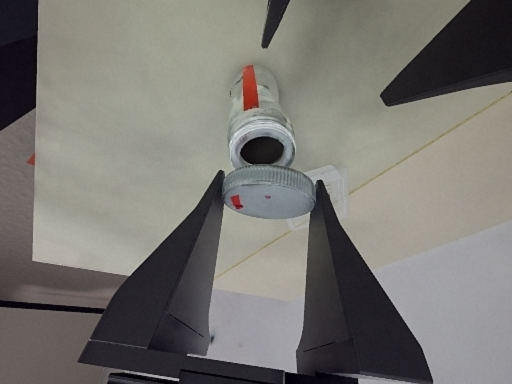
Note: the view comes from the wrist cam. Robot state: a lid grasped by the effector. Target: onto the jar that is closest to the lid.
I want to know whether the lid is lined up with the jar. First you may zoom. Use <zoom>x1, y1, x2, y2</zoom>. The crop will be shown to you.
<zoom>180, 80, 360, 260</zoom>
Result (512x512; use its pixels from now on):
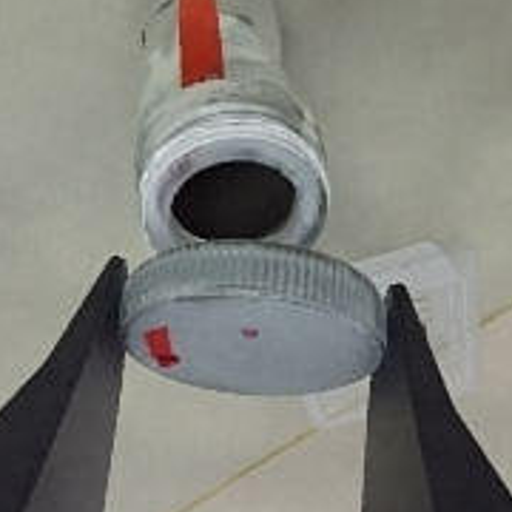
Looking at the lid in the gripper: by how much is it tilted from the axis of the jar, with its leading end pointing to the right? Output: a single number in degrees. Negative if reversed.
12
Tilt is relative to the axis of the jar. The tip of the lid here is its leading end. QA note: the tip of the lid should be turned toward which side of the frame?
Left
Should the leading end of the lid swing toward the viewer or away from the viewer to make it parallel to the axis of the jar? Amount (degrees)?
16 degrees away
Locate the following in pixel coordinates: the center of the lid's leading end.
[252, 308]
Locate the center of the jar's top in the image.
[235, 220]
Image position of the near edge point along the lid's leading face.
[233, 236]
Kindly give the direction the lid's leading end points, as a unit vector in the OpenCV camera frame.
[0.10, -0.90, 0.43]
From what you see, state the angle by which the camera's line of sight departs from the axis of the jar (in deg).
38
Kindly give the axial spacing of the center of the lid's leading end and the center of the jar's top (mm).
29.1
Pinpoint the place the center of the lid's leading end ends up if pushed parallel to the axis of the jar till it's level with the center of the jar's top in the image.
[239, 220]
